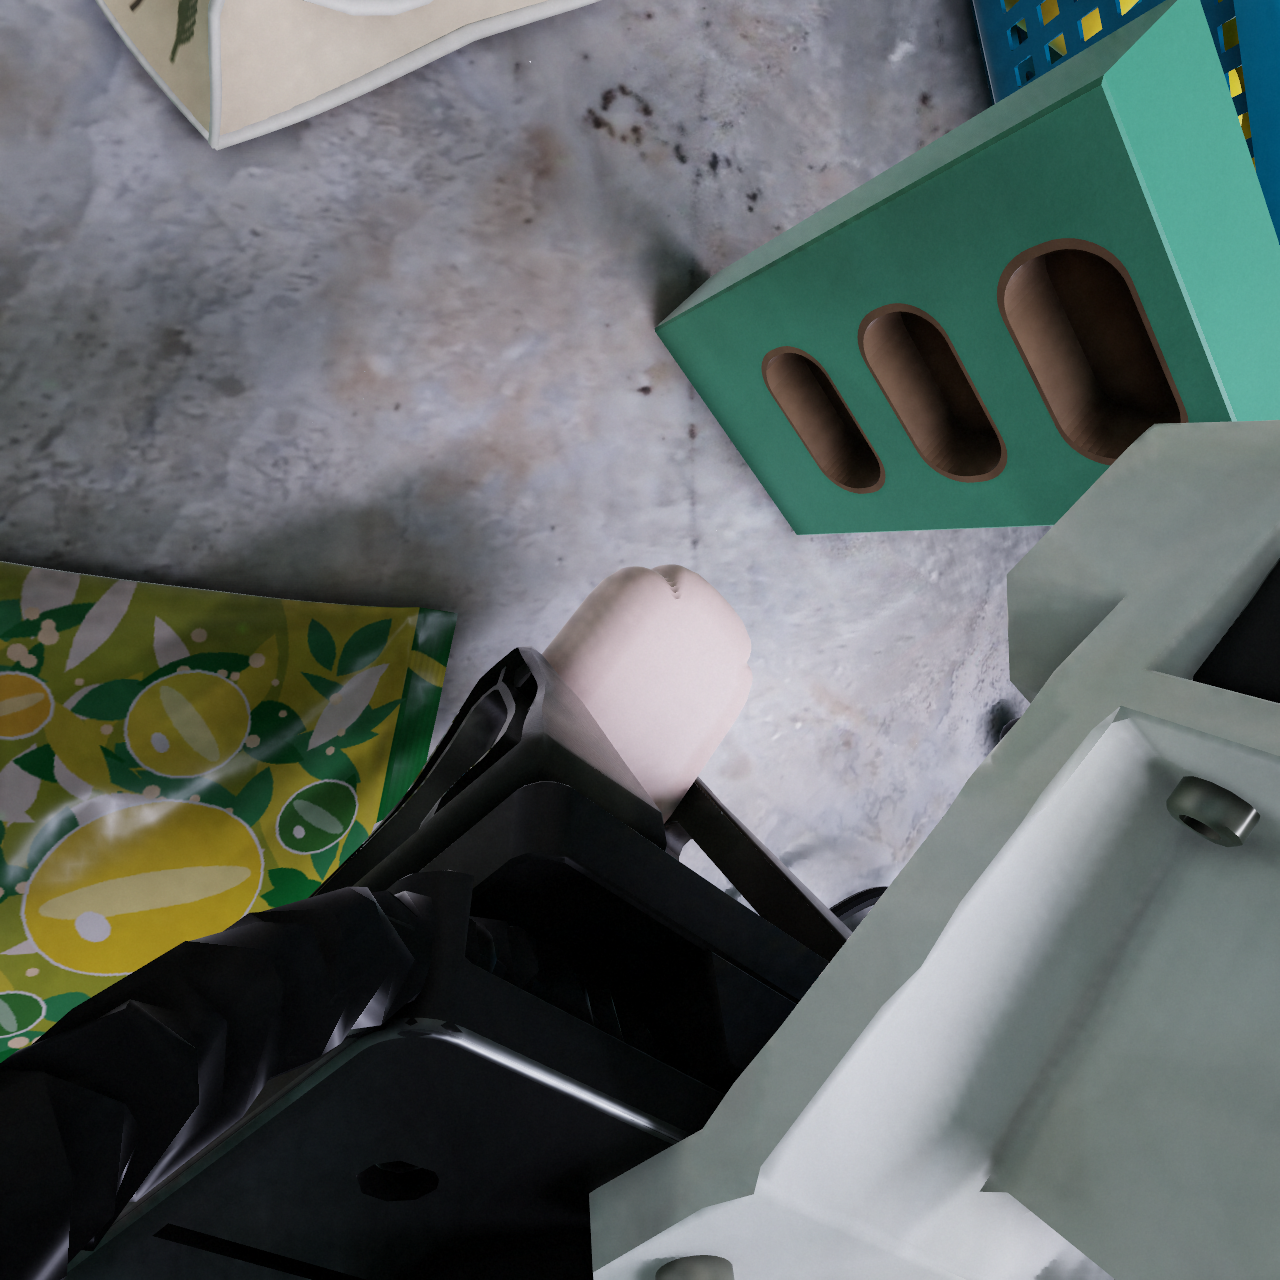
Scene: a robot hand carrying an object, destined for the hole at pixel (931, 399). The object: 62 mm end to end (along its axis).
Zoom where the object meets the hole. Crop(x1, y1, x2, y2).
crop(510, 170, 1250, 910)
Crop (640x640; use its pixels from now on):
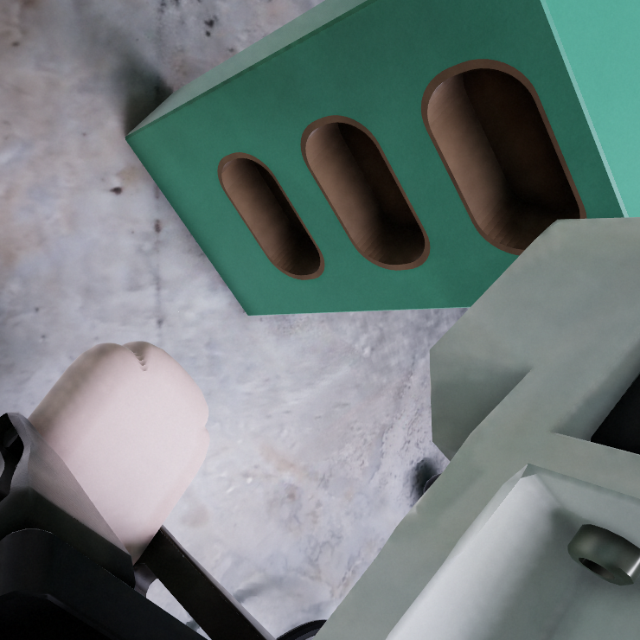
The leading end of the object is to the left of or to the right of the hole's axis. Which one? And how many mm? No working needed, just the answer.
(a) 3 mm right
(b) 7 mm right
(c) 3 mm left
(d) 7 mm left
d
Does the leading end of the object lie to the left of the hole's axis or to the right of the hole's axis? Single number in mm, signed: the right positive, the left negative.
-7
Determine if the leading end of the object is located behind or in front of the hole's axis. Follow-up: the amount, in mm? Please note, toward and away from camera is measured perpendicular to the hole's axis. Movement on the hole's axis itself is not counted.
Behind, 15 mm
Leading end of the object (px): (174, 365)
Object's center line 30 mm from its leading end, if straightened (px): (93, 452)
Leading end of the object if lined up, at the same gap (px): (211, 367)
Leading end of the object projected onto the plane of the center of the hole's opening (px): (318, 210)
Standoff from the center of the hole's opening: 61 mm
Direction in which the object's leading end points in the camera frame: [0.58, -0.77, 0.27]
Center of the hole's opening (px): (364, 198)
